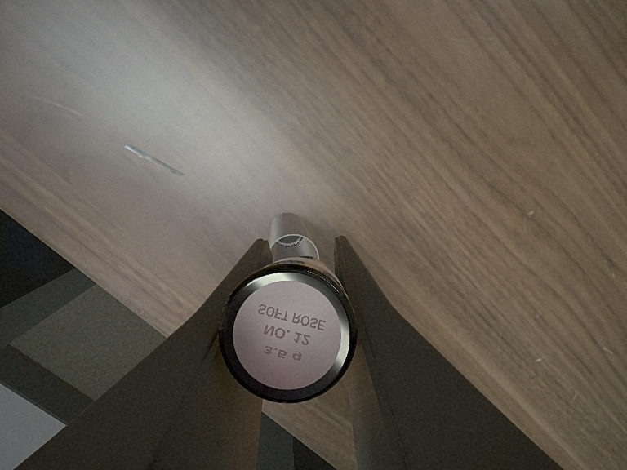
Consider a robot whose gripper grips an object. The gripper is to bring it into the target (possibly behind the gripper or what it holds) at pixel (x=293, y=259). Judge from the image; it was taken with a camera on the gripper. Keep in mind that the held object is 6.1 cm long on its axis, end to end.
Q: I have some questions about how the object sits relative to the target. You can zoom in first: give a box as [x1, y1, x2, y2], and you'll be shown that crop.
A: [150, 170, 450, 470]
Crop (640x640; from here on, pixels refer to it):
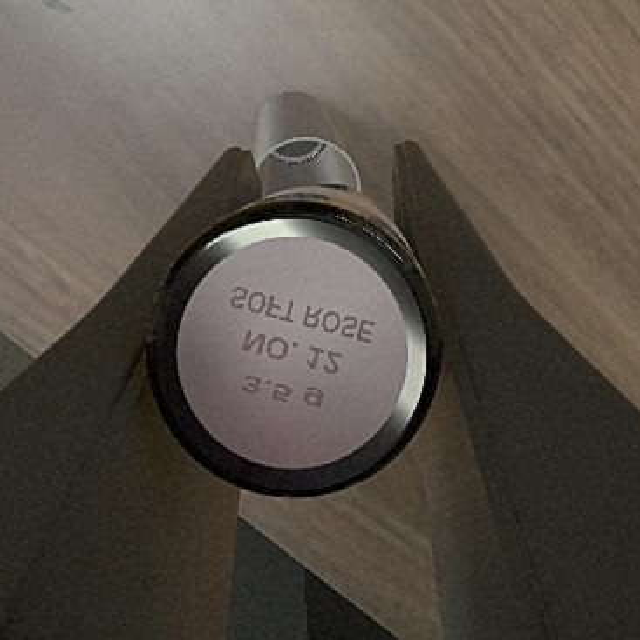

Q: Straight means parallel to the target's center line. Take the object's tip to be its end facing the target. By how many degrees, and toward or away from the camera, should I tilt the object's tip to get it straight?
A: 14 degrees, toward the camera.

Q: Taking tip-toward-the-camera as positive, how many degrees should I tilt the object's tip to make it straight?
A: 14 degrees

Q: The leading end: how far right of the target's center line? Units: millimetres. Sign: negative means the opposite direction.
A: 2.4

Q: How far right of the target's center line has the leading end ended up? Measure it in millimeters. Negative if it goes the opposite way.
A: 2.4

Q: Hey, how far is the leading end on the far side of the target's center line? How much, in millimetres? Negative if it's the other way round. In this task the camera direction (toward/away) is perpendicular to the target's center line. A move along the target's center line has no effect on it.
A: 1.6

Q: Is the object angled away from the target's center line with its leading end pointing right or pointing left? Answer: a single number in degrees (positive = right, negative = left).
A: 4

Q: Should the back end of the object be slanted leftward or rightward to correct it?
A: It should be slanted rightward.

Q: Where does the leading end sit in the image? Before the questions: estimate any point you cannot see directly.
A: (331, 239)

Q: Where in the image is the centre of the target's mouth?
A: (305, 192)

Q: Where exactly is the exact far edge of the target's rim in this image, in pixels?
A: (316, 241)

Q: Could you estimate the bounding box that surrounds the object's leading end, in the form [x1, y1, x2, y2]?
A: [275, 183, 387, 294]

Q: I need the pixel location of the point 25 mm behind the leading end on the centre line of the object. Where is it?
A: (322, 265)

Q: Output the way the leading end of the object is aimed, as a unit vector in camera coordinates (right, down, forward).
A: [0.02, 0.02, 1.00]

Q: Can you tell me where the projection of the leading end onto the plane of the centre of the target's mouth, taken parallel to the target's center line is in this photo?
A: (320, 198)
